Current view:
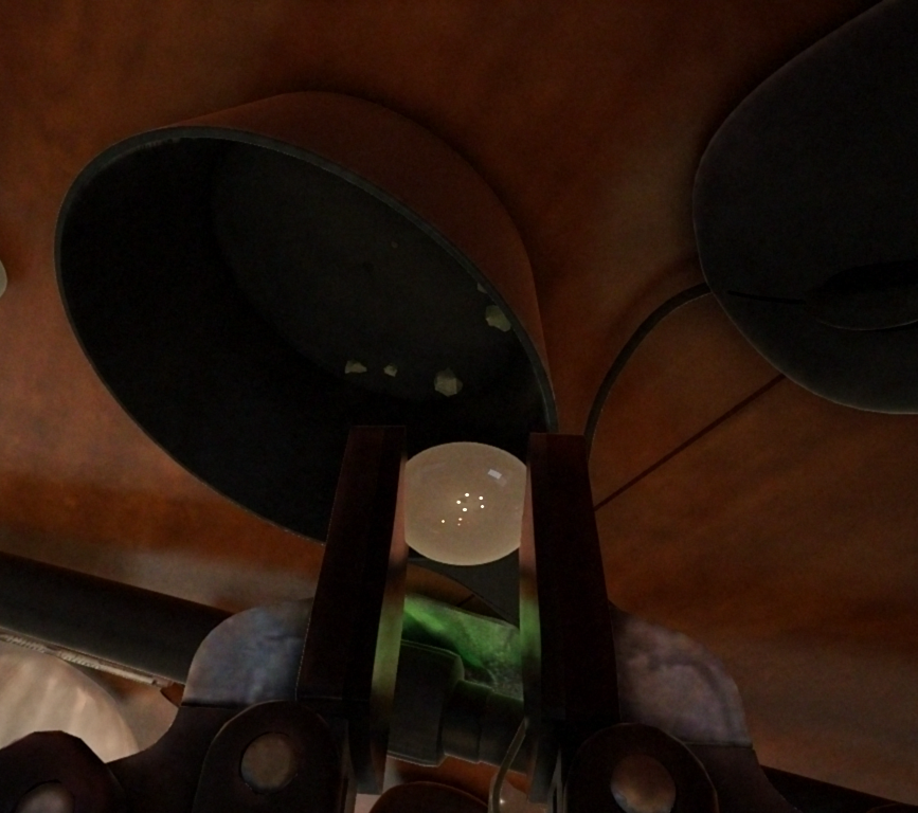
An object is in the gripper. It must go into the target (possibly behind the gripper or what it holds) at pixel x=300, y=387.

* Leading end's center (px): (464, 481)
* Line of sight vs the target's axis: 48 degrees
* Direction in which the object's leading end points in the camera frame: [0.10, -0.67, 0.74]
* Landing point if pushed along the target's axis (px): (492, 390)
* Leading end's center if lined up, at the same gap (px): (253, 468)

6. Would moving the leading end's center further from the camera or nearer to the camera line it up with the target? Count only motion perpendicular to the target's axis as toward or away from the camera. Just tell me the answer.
Further

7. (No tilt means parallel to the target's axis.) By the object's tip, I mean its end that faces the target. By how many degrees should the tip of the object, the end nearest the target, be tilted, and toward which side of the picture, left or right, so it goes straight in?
11° to the right

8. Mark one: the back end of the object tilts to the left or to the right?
right

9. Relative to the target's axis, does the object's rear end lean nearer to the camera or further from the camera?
Nearer

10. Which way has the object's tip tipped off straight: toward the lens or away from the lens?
Away from the lens, by 5°.
